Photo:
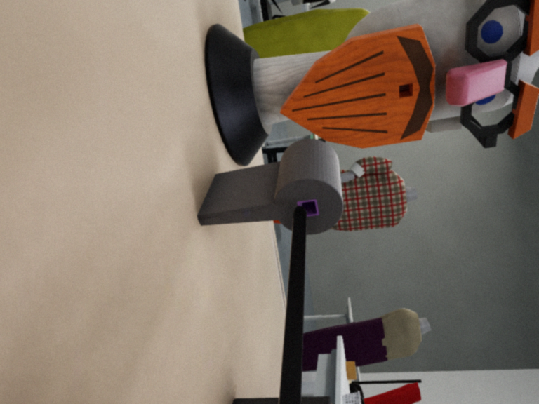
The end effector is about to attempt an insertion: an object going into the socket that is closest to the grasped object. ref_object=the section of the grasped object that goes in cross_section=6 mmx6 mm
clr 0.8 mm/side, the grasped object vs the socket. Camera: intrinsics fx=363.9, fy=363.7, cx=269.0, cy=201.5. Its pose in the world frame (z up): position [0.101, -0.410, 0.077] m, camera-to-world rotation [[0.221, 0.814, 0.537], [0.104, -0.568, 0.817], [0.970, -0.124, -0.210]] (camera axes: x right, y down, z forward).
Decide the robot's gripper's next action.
Roll the object 16° anticlockwise, as seen from its tail end. Shift the object 4 mm to the right and 2 mm further from the camera. Then push it straight in.
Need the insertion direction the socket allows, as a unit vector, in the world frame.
[0.00, 1.00, 0.00]
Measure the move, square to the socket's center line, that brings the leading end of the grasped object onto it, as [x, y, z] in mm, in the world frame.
[2.3, 0.0, 3.4]
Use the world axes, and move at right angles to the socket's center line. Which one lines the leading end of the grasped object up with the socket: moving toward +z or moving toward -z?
+z
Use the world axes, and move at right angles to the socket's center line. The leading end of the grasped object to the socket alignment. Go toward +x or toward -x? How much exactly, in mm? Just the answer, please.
2 mm +x
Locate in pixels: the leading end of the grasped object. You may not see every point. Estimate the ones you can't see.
[300, 208]
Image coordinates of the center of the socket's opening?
[308, 208]
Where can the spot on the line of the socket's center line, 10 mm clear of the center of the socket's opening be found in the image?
[307, 220]
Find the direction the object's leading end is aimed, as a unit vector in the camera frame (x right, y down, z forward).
[0.10, -0.59, 0.80]
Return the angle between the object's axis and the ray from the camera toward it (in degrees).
37
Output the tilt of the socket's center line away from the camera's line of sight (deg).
36
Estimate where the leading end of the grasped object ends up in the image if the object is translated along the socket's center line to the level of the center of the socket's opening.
[300, 205]
